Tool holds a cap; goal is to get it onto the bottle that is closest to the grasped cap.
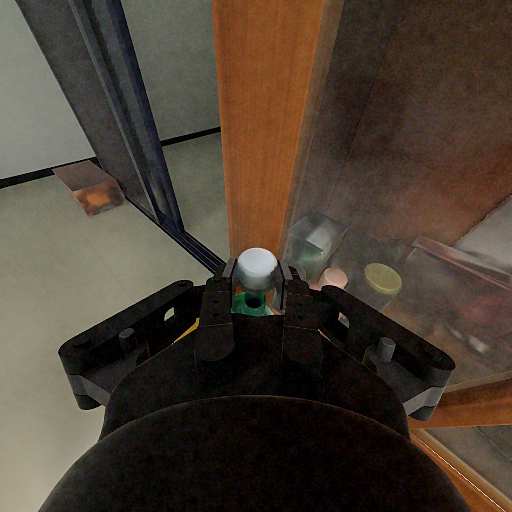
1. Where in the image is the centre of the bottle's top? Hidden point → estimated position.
(254, 299)
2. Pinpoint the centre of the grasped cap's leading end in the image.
(256, 279)
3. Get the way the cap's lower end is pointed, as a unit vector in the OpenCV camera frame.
[-0.03, 0.69, 0.72]
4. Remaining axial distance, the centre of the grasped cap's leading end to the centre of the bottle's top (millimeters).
28.4 mm
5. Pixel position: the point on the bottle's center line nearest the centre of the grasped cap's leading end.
(256, 281)
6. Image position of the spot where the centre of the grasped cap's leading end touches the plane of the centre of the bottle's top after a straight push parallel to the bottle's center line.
(254, 296)
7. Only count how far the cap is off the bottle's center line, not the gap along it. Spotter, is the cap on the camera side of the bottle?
No
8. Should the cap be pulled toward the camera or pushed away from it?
pulled
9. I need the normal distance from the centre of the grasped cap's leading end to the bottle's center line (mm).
2.4 mm
